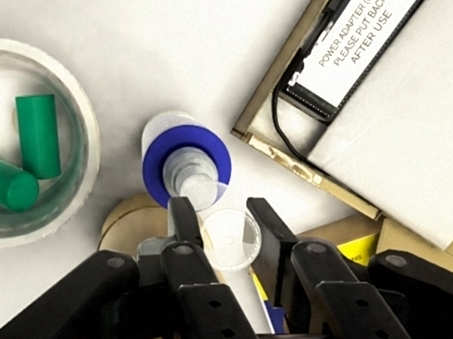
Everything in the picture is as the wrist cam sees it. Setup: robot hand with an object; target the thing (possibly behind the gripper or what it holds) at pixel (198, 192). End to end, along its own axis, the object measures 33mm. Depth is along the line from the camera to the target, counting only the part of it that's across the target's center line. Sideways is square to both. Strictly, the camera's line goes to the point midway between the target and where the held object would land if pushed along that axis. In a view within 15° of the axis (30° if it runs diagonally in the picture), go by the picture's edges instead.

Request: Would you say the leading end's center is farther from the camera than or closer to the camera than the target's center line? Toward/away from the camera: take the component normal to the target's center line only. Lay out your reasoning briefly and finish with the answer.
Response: Leading end at (210, 216), target at (198, 192)
Gap along the axis ≈ 31.6 mm
Pushed straight on, it lands at (200, 195)
Its miss has a component of 4.3 px farther from the camera
Scale that way ≈ 2.14 px/mm
Offset = 4.3 / 2.14 = 2.0 mm
=> Farther
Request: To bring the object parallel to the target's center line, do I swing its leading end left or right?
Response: Right
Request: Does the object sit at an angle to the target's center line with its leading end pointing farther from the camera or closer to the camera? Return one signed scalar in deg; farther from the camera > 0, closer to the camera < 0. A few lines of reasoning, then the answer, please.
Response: If it were straight, the object would be seen about 19° from end-on
It's seen about 17° from end-on
Its rear end leans 19 - 17 = 2° closer to the camera, so its leading end points farther from the camera
=> 2
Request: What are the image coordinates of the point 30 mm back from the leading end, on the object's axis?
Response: (226, 238)
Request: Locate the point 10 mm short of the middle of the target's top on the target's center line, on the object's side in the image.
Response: (200, 197)
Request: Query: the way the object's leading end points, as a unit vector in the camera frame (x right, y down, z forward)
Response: [-0.02, -0.10, 0.99]
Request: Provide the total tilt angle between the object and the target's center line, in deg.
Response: 4 degrees
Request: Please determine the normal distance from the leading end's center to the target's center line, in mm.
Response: 2.0 mm
